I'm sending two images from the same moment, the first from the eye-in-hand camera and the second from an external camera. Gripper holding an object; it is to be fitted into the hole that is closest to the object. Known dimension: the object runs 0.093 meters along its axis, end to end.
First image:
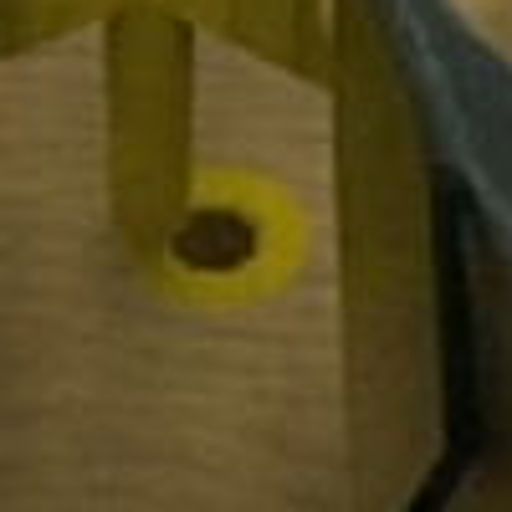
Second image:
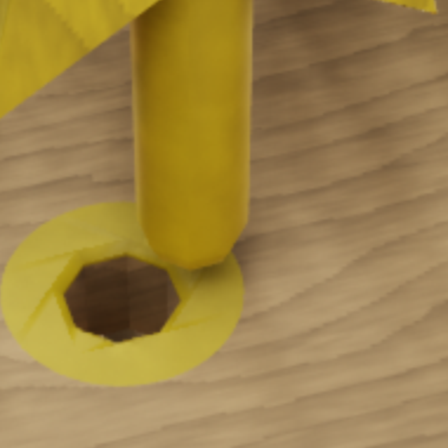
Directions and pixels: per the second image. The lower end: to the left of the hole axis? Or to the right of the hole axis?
right
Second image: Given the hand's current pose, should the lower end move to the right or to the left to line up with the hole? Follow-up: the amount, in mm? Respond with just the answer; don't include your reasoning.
7 mm left
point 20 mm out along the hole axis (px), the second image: (115, 148)
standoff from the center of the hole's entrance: 3 mm
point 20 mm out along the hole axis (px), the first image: (217, 126)
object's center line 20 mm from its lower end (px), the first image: (150, 109)
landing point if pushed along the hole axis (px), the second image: (192, 262)
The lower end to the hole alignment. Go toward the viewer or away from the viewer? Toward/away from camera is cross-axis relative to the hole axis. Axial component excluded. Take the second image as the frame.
toward
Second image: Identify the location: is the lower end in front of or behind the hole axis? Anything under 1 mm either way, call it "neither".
behind
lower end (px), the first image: (150, 222)
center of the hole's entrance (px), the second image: (121, 290)
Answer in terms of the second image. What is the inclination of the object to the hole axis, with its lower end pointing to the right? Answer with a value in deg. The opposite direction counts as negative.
0.0
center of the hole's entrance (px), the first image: (213, 234)
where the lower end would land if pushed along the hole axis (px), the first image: (150, 239)
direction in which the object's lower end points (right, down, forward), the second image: [0.10, 0.69, 0.72]
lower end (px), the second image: (192, 239)
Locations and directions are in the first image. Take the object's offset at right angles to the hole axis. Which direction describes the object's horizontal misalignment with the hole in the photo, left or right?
Left
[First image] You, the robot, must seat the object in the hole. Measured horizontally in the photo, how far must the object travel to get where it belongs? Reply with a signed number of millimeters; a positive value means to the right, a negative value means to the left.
+8 mm
